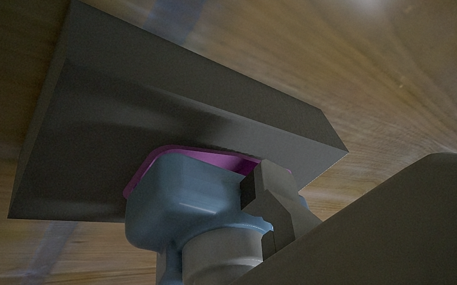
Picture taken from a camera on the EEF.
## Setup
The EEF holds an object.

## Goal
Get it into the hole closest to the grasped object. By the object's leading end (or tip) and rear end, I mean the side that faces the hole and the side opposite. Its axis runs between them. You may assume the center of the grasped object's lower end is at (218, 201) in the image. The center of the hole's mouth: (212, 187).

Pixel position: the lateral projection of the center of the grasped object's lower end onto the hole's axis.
(219, 212)

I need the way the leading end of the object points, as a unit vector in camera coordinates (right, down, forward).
[-0.13, -0.70, 0.70]

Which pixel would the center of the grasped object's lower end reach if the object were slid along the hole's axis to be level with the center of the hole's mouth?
(211, 175)

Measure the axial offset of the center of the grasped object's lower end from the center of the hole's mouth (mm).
16.0 mm

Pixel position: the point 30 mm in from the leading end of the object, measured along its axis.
(226, 260)

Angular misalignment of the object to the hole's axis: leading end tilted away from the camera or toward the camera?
Away

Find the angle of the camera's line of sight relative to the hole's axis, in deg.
60°

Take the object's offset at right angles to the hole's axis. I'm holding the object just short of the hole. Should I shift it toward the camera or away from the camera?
I should shift it away from the camera.

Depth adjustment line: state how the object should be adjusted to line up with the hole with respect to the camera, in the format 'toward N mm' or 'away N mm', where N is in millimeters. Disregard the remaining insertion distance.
away 12.6 mm

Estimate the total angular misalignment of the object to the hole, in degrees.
10°
